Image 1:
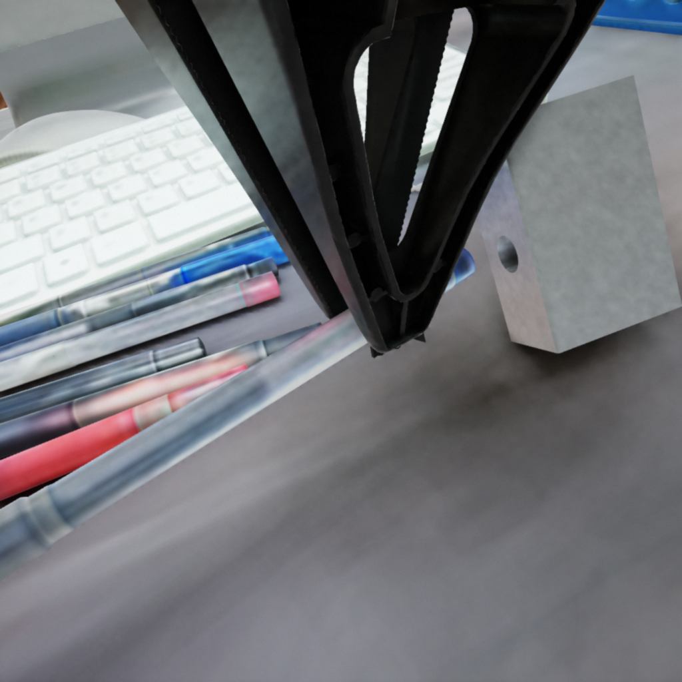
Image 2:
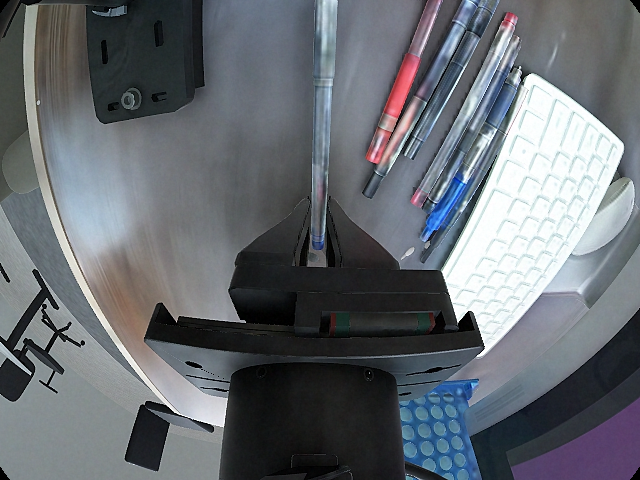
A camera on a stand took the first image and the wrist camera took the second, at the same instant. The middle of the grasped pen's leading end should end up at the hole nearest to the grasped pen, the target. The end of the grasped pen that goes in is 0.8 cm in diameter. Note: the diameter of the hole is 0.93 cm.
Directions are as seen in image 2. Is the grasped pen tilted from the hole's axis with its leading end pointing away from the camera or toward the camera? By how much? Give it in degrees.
Away, 5 degrees
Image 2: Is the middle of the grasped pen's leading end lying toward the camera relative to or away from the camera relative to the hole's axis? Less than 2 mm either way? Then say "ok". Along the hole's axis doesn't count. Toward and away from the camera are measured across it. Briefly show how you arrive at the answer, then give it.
Image 2: leading end at (317, 247), hole at (312, 257)
Image 1: leading end at (464, 260), hole at (507, 254)
Let g be the gap along the axis, d the offset away from image 2's camera, and s the offset to the right in image 2
s ≈ 0.4 mm
In image 2 it looks 7.3 mm out along the axis: 0.78 g + 0.62 d = 7.3
In image 1 it looks -2.0 mm across the axis (down is positive): 0.63 d - 0.78 s = -2.0
Solving: g = 11.5 mm, d = -2.7 mm
=> Toward
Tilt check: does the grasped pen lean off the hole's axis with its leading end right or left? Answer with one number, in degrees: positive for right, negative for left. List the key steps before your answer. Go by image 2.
Leading end at (317, 247)
50 mm back along its center line: (320, 173)
If it were straight, that would be at (349, 178)
The difference has a component of 28.4 px left
At about 1.88 px/mm, that's 28.4 / 1.88 = 15.1 mm
Its rear end leans asin(15.1 / 50) = 18° that way, so its leading end points right
=> 18
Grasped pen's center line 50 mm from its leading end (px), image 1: (288, 368)
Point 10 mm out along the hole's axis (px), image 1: (469, 267)
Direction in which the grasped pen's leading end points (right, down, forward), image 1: [0.79, -0.49, 0.36]
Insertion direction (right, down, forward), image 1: [0.93, -0.34, 0.12]
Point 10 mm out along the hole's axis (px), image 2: (317, 246)
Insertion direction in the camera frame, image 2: [-0.34, 0.75, 0.56]
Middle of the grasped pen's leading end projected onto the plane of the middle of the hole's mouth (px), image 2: (311, 259)
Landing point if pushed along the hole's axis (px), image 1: (508, 245)
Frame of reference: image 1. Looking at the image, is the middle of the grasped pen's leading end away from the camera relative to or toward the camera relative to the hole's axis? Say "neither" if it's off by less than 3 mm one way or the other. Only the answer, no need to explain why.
neither
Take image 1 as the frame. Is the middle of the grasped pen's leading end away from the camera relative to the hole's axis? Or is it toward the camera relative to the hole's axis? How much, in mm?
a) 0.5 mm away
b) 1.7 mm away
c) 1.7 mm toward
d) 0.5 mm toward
c
